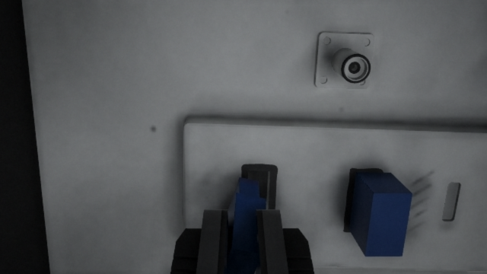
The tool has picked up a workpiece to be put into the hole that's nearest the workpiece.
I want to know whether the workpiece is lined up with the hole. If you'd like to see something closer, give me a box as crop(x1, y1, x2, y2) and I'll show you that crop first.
crop(130, 94, 310, 274)
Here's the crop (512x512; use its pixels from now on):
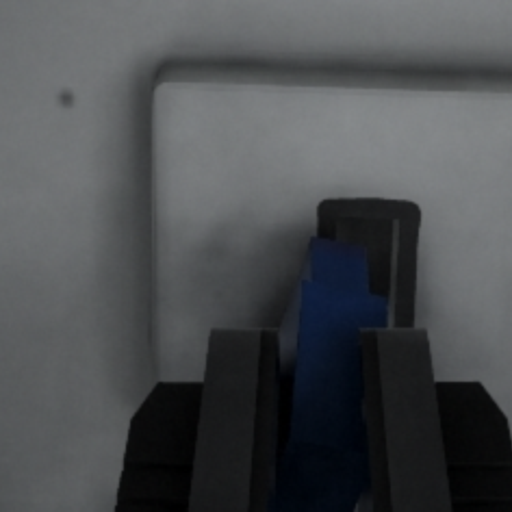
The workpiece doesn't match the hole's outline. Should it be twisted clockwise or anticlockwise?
anticlockwise
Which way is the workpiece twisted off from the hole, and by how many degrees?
Clockwise, 13°
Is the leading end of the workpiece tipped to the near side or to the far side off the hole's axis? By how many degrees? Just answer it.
Near side, 14°
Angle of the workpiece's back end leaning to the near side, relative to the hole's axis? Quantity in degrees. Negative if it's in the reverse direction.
-14
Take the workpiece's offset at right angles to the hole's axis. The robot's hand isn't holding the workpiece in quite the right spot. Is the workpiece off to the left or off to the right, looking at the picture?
It's off to the left.
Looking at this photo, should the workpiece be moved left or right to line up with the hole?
It should be moved right.
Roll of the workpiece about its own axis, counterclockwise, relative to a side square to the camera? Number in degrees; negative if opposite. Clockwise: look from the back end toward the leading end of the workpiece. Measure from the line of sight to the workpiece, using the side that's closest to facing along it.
-16
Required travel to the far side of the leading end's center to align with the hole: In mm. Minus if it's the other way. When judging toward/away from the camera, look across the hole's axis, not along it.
0.5
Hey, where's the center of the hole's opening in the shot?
[364, 295]
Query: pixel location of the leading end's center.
[316, 304]
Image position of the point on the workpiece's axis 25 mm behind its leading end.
[319, 469]
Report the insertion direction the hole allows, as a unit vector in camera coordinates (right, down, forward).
[0.00, -0.30, 0.95]
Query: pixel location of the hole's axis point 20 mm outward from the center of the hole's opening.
[371, 379]
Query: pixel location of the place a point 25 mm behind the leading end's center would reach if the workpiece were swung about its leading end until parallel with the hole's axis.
[316, 418]
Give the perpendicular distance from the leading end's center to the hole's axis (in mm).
5.6 mm
